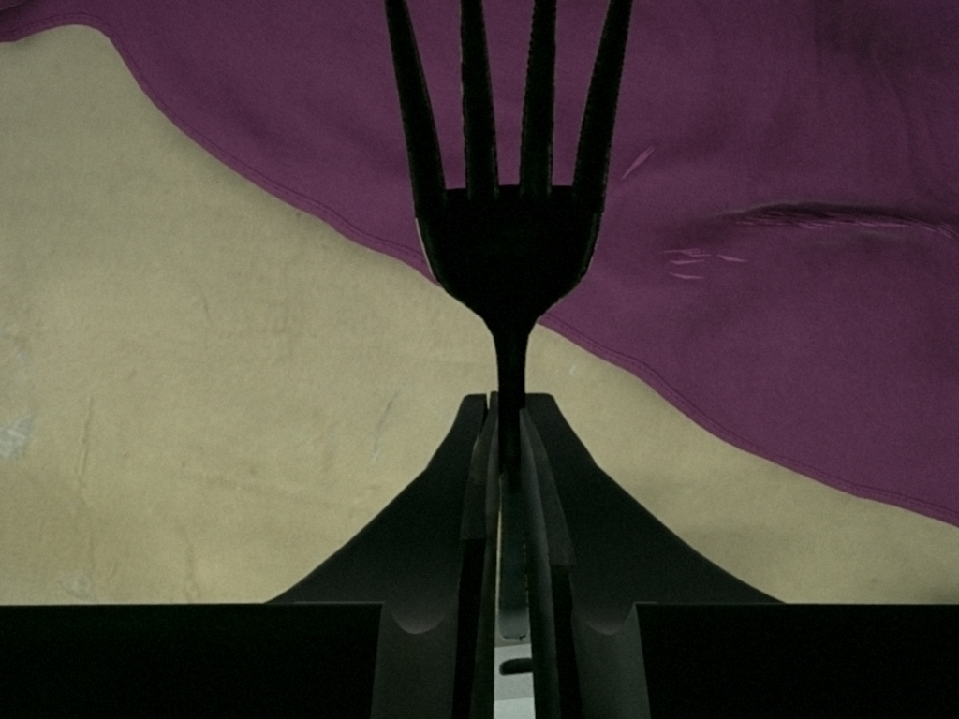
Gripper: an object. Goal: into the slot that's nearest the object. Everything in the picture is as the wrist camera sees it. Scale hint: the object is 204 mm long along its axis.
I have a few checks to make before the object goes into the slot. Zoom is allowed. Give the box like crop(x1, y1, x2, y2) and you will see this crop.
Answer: crop(450, 560, 600, 710)
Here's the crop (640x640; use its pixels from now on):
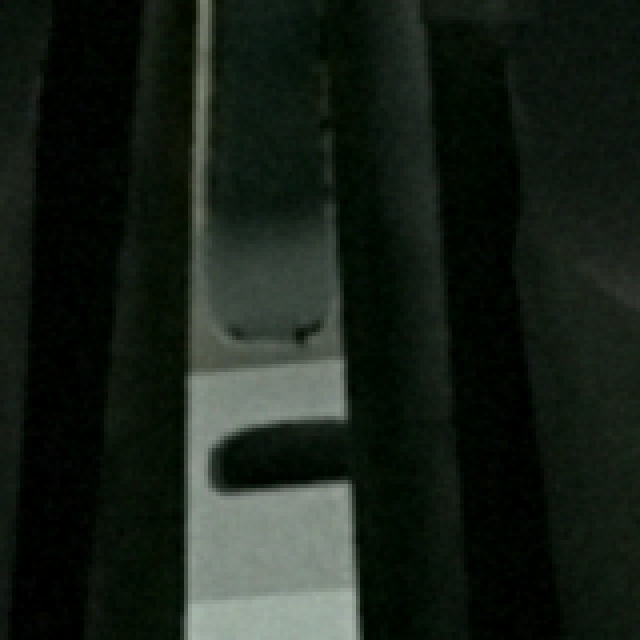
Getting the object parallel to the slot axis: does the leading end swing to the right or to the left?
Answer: right
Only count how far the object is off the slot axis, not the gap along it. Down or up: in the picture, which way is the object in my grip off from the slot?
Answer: up
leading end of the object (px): [270, 339]
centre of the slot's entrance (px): [290, 454]
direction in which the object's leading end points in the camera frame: [0.03, 0.56, 0.83]
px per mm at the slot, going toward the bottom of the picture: 15.0
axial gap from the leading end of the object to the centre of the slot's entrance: 14 mm
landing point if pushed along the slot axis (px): [331, 401]
